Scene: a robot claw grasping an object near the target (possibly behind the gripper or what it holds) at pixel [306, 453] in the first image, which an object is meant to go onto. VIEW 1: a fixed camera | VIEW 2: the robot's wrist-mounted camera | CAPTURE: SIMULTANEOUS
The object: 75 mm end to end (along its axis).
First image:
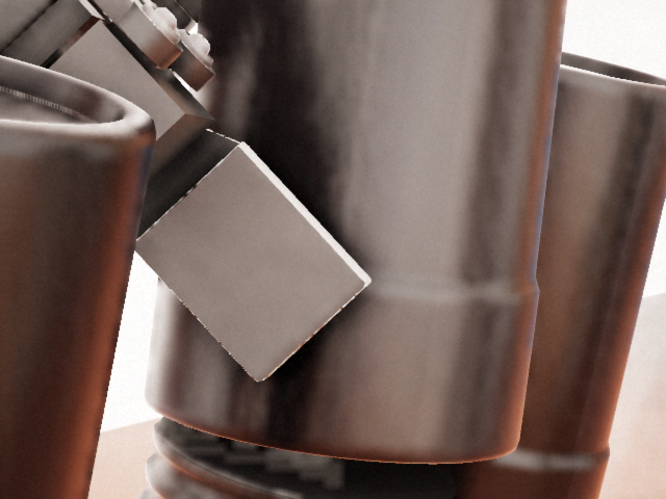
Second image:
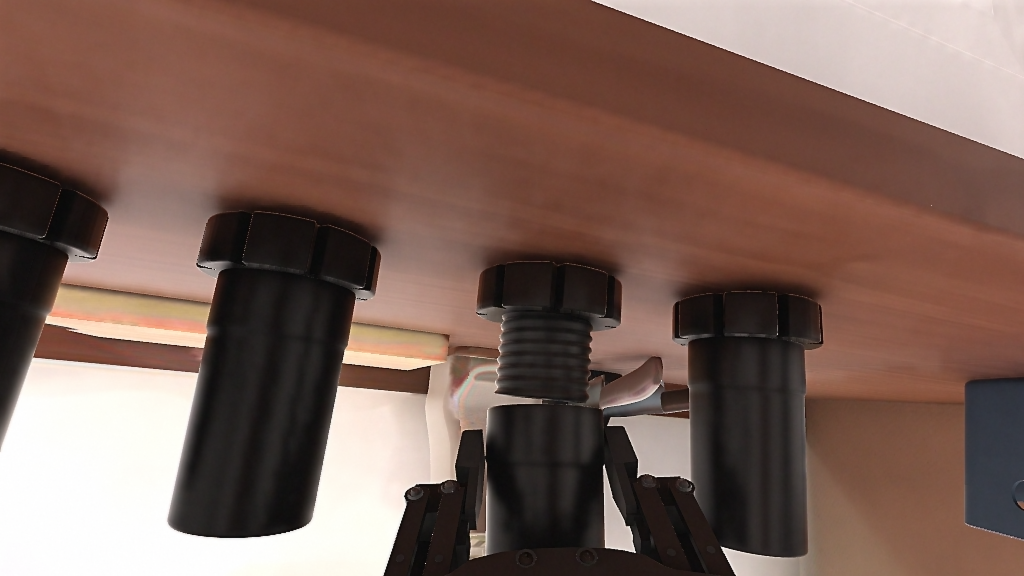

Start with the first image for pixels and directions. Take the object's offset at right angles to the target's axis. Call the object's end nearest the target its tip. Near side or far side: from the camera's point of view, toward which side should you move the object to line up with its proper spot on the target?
Near side

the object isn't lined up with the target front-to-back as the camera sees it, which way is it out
back, away from the camera

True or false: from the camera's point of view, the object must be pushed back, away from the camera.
False

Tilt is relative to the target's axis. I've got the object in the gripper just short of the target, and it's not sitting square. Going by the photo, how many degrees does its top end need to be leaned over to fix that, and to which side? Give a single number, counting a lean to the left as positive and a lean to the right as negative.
-6°

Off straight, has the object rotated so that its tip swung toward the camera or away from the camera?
Toward the camera

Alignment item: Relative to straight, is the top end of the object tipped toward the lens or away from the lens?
The top end is tipped 5° away from the lens.

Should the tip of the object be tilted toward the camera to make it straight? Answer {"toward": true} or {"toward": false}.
{"toward": false}

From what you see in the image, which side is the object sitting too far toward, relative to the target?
The right

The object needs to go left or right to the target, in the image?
Left

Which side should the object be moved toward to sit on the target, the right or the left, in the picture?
left
